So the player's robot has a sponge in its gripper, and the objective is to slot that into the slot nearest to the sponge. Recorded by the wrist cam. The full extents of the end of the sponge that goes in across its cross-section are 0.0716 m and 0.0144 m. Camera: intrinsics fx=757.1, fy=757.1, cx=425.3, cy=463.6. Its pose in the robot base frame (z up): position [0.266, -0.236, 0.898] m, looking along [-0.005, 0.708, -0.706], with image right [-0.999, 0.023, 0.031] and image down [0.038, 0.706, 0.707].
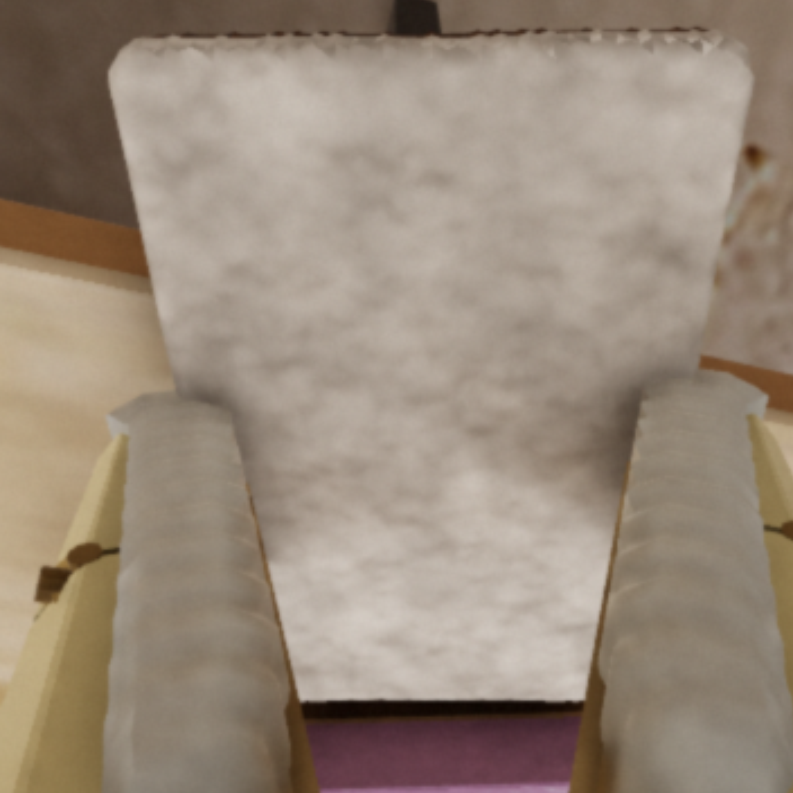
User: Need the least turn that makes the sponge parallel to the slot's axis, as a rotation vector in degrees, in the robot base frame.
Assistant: [-12, 0, 1]

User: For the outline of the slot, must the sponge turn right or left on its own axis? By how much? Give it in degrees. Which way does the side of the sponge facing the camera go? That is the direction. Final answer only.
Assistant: 1 deg right

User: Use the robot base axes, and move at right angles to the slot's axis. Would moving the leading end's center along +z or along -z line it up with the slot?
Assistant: -z

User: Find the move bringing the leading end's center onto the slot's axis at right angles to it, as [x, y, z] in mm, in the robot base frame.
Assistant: [5.7, 0.0, -3.3]

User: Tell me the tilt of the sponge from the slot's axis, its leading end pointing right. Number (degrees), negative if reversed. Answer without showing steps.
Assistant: -1

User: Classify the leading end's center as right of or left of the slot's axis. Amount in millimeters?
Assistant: 6 mm right

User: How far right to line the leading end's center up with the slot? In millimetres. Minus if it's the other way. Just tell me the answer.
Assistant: -6

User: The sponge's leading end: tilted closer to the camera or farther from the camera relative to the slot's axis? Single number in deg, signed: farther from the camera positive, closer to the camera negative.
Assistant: -12

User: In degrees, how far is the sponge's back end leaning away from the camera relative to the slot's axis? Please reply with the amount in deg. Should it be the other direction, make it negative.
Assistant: 12

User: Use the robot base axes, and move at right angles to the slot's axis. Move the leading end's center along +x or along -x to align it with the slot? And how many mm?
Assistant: 6 mm +x

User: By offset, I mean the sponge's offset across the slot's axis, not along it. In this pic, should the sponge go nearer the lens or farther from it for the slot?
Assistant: Farther

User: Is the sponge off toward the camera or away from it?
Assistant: toward

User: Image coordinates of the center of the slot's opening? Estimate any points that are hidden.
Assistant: (407, 677)

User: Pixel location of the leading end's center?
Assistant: (437, 679)

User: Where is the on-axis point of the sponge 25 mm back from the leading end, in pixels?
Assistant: (435, 578)

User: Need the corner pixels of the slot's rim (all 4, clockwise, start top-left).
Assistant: (226, 646), (589, 634), (604, 711), (211, 723)

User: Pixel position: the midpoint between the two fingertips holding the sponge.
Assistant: (435, 411)

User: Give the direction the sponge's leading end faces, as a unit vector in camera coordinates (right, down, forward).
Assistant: [0.02, 0.84, 0.54]

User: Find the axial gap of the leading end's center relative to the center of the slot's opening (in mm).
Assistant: 5

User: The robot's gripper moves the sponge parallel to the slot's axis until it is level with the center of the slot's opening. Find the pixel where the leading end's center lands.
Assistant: (437, 691)
